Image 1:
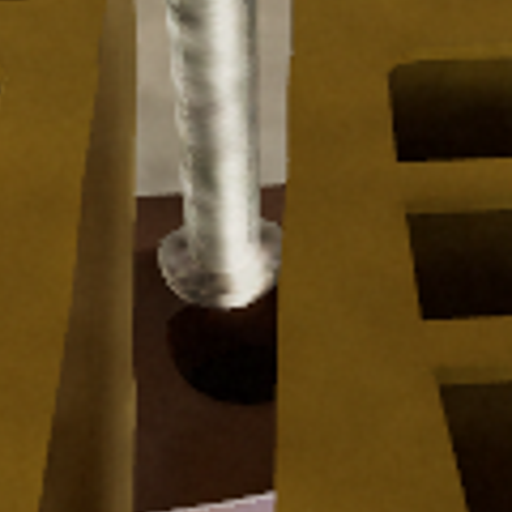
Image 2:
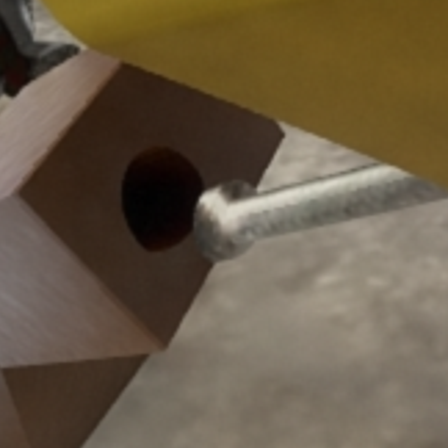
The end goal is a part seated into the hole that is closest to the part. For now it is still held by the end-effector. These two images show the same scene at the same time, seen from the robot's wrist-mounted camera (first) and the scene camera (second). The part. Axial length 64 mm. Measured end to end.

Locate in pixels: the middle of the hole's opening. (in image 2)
x=161, y=196

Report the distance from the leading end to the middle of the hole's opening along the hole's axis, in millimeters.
3.3 mm

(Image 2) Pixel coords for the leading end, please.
x=217, y=221

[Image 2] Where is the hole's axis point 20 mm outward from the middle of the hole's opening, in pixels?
x=306, y=148

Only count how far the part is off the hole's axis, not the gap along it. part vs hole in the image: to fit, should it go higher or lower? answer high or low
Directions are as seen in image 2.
high

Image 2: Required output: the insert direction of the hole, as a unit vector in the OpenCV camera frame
[-0.66, 0.24, 0.72]

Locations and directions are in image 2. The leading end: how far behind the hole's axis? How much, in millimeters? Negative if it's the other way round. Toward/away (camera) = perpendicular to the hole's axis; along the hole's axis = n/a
3.6

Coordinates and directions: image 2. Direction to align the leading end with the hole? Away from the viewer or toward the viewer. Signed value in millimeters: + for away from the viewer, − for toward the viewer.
-3.6

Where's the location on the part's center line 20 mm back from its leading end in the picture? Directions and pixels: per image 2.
x=372, y=185

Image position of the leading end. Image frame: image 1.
x=225, y=269

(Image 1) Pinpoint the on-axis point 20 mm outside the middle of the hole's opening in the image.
x=244, y=250

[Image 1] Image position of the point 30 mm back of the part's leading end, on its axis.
x=217, y=84

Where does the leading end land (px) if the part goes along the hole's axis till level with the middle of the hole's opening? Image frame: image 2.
x=196, y=227

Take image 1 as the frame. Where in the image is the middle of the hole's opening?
x=251, y=343

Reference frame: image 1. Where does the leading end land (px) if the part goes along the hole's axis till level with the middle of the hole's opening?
x=227, y=283
